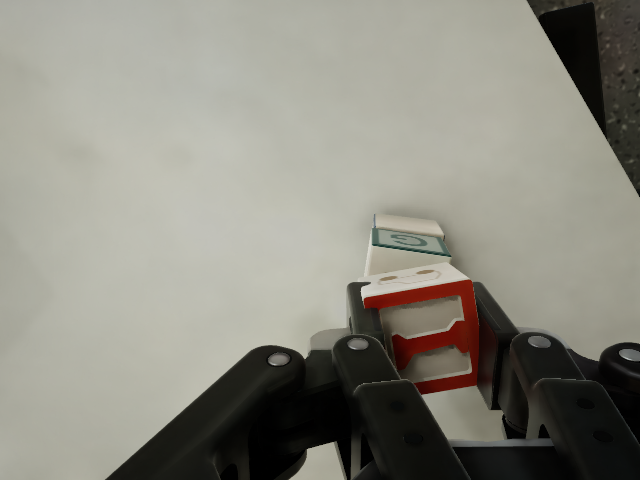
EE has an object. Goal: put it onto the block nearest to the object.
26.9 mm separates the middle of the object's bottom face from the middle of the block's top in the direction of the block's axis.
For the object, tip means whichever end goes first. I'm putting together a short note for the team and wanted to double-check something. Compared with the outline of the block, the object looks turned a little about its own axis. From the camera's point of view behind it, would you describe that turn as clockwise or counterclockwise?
Counterclockwise
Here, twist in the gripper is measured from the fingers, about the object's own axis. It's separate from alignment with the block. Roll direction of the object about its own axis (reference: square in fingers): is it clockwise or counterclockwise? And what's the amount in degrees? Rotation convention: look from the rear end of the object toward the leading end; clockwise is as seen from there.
10 deg counterclockwise
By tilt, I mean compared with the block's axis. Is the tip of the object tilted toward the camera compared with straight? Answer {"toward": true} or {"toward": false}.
{"toward": false}
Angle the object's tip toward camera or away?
toward
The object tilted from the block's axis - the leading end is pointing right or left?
left
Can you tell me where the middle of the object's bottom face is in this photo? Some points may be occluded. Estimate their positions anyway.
(409, 313)
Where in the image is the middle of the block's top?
(405, 288)
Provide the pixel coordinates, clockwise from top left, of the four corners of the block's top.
(371, 243), (453, 255), (438, 331), (359, 319)
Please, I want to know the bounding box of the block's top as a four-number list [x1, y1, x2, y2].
[359, 243, 453, 331]
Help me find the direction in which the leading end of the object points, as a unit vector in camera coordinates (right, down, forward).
[0.01, -0.12, 0.99]
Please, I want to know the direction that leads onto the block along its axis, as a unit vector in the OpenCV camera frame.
[0.09, -0.24, 0.97]
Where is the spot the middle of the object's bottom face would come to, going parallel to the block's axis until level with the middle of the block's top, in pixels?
(404, 287)
